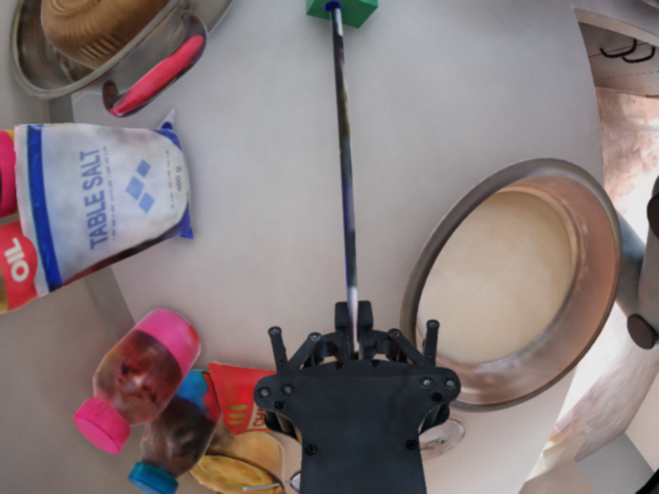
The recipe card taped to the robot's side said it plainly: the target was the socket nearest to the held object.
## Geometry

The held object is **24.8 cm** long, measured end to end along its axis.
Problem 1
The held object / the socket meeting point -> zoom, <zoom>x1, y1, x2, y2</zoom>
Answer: <zoom>290, 0, 390, 100</zoom>
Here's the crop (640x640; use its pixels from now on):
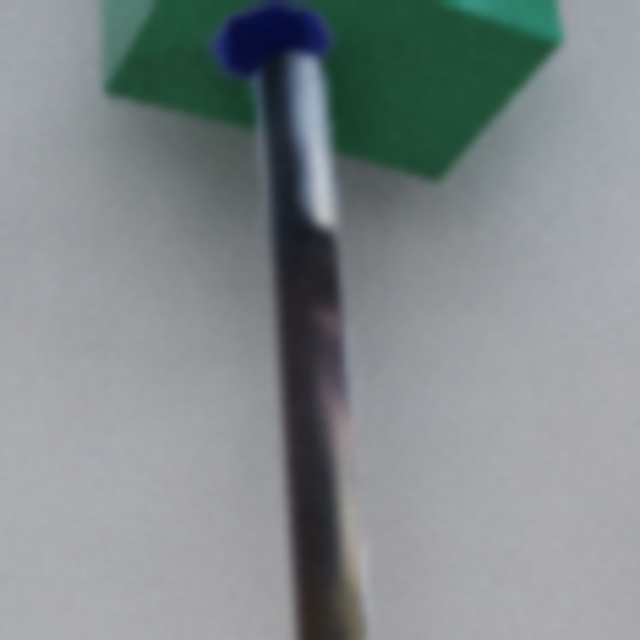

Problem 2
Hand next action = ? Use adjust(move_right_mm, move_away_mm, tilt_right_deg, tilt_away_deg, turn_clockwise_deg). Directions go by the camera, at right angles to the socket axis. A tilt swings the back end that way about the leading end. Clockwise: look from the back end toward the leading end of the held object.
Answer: adjust(-1.7, -3.8, 1, -1, 0)
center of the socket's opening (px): [271, 43]
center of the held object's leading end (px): [289, 70]
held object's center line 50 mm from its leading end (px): [314, 384]
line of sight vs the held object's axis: 44 degrees
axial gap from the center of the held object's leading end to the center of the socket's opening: 1.2 mm
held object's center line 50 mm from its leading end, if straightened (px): [319, 379]
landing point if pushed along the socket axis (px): [288, 63]
